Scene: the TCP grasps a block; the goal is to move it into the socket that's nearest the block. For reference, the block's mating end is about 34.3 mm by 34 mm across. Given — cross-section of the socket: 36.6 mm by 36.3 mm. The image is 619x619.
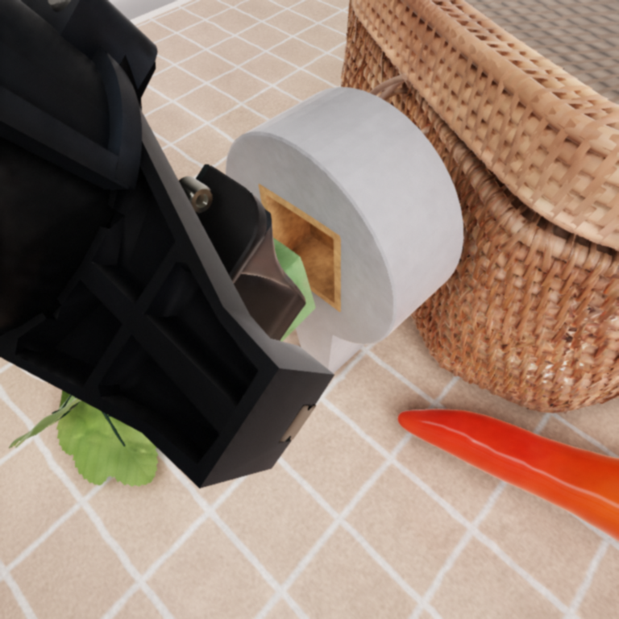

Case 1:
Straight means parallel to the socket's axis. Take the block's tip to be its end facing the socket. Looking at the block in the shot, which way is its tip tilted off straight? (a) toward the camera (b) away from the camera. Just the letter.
a
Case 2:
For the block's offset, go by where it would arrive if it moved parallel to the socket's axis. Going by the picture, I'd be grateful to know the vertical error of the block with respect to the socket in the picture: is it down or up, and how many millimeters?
Up, 1.7 mm
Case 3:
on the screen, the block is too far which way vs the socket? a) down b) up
b
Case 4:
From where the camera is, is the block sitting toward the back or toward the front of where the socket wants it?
front
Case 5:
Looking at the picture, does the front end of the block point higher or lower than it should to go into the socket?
higher
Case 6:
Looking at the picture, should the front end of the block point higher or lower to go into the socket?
lower
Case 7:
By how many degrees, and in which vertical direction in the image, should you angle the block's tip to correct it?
7° down
